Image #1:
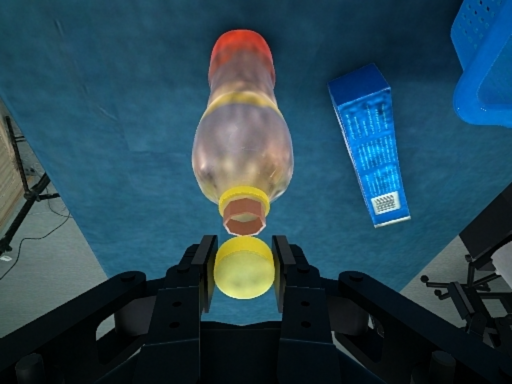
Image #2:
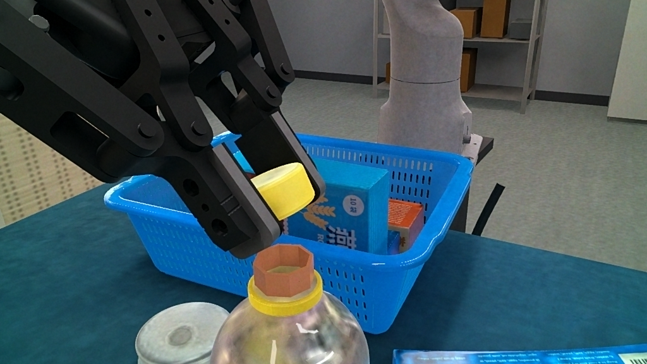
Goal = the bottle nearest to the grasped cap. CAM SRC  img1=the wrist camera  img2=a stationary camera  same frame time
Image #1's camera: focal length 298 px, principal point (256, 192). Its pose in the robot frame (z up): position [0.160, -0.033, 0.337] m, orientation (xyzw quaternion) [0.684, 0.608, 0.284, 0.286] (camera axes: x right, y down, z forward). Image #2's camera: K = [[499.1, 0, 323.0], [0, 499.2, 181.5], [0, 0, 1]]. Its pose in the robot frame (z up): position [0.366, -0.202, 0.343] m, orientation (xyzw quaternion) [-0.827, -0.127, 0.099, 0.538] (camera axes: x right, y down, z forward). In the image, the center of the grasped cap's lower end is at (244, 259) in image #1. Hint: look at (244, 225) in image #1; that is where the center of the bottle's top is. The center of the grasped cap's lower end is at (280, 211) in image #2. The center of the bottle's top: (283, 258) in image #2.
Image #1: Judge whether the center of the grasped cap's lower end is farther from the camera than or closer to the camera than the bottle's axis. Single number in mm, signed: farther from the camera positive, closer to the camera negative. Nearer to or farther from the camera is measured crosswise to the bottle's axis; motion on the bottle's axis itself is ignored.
0.3
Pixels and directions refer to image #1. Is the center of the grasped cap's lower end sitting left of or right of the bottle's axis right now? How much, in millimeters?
Left, 0.4 mm
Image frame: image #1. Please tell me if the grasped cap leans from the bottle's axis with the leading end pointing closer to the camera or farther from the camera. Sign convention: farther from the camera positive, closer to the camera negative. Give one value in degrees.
24
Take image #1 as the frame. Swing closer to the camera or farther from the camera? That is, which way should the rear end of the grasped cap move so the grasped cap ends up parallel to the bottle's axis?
Farther
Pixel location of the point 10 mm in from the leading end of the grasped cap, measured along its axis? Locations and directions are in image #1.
(244, 271)
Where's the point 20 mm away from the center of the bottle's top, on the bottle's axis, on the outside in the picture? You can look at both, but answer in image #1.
(245, 256)
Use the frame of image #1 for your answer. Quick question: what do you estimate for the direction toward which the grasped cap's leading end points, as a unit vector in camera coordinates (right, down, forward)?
[-0.04, -0.41, 0.91]
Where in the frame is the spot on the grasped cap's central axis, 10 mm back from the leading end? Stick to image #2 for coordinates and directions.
(269, 187)
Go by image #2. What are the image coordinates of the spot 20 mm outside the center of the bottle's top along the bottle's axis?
(280, 213)
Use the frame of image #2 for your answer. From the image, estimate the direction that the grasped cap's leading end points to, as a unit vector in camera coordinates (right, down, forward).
[0.39, 0.90, 0.21]
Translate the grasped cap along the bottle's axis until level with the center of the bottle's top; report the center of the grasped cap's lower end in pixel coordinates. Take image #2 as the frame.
(283, 259)
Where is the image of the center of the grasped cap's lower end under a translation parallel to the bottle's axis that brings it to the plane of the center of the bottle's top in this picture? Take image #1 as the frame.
(243, 225)
